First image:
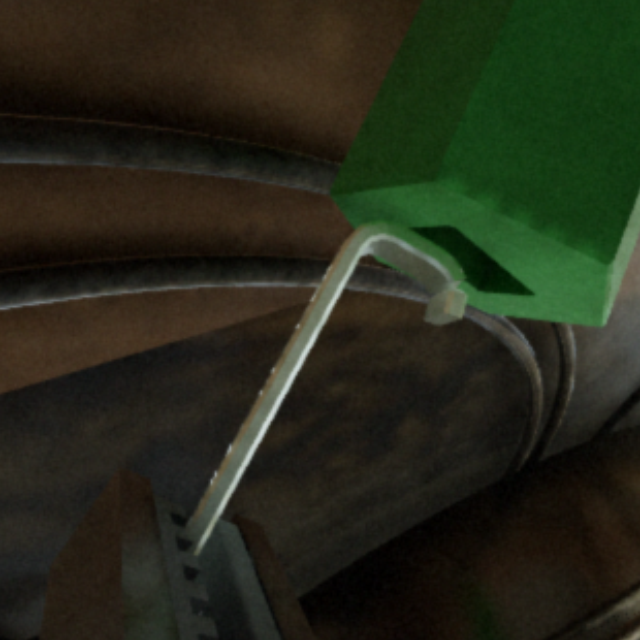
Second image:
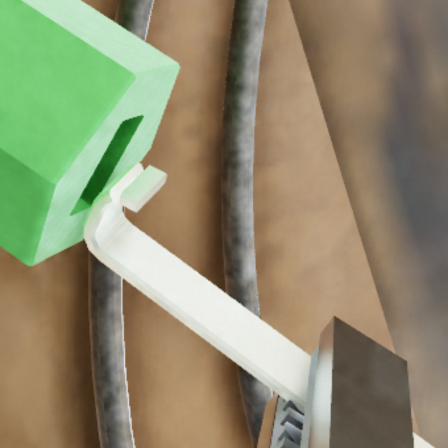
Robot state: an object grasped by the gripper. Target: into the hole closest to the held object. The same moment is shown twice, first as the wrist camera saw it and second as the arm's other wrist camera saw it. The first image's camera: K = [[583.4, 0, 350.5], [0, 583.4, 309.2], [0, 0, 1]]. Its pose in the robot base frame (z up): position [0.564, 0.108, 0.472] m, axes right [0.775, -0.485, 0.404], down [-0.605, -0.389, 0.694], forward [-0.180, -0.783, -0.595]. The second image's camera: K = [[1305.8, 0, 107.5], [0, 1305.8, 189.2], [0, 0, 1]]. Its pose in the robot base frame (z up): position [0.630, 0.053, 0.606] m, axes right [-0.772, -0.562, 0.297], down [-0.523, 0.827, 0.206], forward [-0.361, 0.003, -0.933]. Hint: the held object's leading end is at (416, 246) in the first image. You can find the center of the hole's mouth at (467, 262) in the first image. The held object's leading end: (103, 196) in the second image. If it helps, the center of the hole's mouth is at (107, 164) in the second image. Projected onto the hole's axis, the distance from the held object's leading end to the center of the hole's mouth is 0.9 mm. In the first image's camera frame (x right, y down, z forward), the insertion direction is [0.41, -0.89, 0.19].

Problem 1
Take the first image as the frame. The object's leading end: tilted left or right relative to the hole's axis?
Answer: Right

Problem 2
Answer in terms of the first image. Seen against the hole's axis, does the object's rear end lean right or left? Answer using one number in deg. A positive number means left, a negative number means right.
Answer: 3

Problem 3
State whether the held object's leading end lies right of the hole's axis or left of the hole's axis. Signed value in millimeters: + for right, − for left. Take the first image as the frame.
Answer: -6.2

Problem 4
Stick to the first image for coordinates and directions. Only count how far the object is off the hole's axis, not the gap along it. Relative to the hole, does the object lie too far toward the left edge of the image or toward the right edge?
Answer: It lies too far toward the left edge.

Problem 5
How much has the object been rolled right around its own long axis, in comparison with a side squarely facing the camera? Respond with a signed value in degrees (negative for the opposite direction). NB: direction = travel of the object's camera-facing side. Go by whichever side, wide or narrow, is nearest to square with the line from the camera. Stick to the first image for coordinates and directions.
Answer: 8

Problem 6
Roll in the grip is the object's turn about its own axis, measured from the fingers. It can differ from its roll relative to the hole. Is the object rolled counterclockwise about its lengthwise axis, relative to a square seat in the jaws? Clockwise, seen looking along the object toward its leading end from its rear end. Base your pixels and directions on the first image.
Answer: Yes

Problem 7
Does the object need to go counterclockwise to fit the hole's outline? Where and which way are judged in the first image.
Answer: No

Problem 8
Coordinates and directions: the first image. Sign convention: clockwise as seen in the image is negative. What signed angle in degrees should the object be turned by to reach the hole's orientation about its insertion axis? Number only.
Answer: -27

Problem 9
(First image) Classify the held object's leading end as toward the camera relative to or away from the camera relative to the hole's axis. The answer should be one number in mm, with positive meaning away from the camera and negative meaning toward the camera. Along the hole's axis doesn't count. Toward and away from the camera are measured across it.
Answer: -1.0

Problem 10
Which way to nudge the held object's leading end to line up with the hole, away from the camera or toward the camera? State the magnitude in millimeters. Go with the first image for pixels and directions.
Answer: Away, 1.0 mm
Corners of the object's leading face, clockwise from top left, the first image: (378, 209), (474, 264), (448, 278), (363, 229)
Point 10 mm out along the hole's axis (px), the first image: (434, 339)
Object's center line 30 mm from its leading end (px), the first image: (290, 484)
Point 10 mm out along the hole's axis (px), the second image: (165, 204)
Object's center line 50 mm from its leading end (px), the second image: (391, 409)
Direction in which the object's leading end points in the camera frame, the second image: [-0.79, -0.58, 0.18]
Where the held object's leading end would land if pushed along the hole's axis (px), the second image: (98, 192)
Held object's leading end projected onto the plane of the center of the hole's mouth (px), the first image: (419, 239)
